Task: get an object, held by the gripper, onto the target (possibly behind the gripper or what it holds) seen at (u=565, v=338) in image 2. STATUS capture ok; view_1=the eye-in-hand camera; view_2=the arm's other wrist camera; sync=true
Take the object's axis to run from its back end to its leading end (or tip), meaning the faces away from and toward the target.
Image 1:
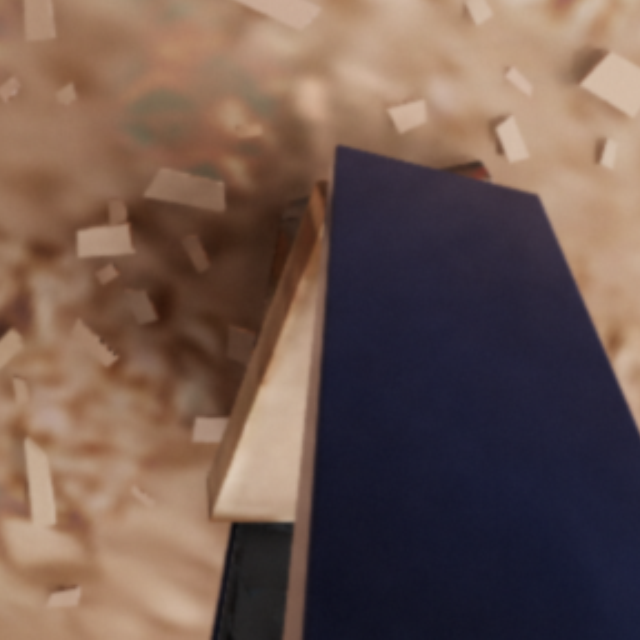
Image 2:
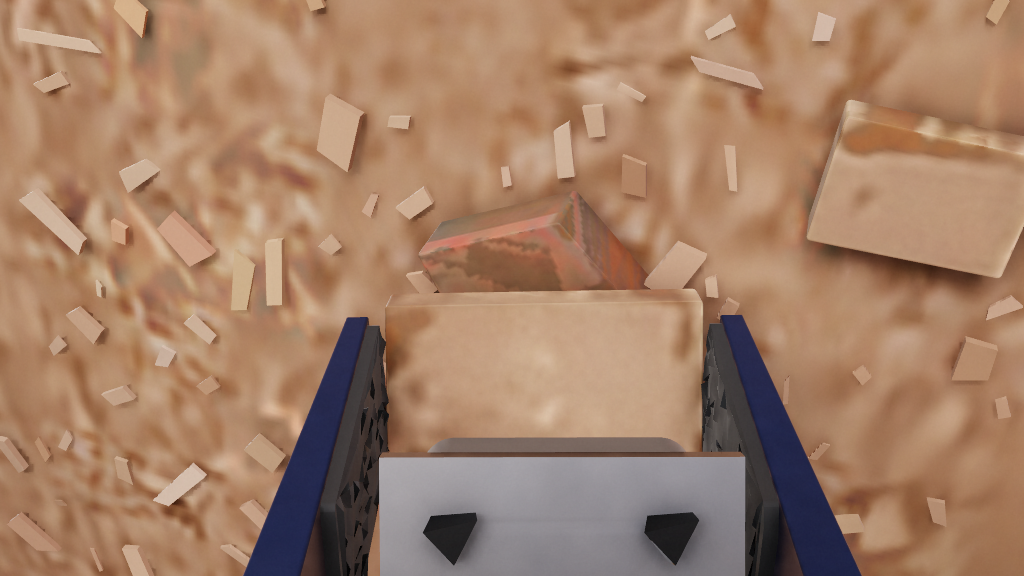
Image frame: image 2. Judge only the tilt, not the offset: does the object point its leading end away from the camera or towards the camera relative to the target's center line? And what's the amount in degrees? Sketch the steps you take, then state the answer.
Leading end at (543, 382)
10 mm back along its center line: (544, 402)
If it were straight, that would be at (529, 415)
The difference has a component of 15.4 px towards the camera
At about 4.6 px/mm, that's 15.4 / 4.6 = 3.3 mm
Its back end leans asin(3.3 / 10) = 19° that way, so its leading end points away from the camera
Final answer: 19° away

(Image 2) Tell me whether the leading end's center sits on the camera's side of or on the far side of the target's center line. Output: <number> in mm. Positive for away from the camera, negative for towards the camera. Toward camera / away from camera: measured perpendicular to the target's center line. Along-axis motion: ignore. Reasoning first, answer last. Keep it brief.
Image 2: leading end at (543, 382), target at (565, 338)
Image 1: leading end at (353, 351), target at (356, 321)
Let g be the gap along the axis, d the offset away from image 2's camera, and s the offset to the right in image 2
s ≈ -0.5 mm
In image 2 it looks 8.8 mm out along the axis: 0.57 g + 0.82 d = 8.8
In image 1 it looks 4.3 mm out along the axis: 0.35 g - 0.51 d + 0.78 s = 4.3
Solving: g = 14.4 mm, d = 0.7 mm
Final answer: 0.7
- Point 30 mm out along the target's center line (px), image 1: (354, 404)
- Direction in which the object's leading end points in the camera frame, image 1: [-0.22, -0.52, 0.82]
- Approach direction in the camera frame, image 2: [0.27, -0.49, 0.83]
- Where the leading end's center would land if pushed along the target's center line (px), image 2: (561, 340)
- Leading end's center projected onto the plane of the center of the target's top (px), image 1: (354, 316)
